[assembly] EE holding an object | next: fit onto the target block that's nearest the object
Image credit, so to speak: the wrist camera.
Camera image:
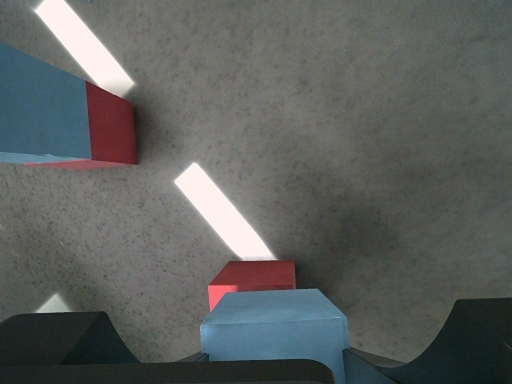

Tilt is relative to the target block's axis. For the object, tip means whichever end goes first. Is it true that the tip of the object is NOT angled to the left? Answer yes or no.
no
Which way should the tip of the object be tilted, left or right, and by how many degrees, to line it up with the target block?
Right, 4 degrees
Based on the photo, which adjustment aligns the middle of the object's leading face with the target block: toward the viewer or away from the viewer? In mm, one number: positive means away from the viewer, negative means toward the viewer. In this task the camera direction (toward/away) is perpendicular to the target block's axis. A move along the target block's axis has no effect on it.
4
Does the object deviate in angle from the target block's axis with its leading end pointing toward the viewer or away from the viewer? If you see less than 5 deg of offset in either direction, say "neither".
away
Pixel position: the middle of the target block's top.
[251, 327]
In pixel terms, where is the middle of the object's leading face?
[273, 339]
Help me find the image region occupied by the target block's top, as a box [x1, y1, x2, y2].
[207, 284, 297, 371]
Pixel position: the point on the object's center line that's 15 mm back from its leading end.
[274, 349]
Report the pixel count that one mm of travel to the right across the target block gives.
1.4
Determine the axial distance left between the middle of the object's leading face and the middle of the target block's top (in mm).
13 mm
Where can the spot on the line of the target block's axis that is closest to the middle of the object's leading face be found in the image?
[248, 338]
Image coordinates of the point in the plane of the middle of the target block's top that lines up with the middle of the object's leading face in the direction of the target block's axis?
[274, 328]
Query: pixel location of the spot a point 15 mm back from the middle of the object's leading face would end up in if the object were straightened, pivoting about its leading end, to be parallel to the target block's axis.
[271, 354]
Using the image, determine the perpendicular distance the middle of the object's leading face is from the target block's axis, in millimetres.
16 mm
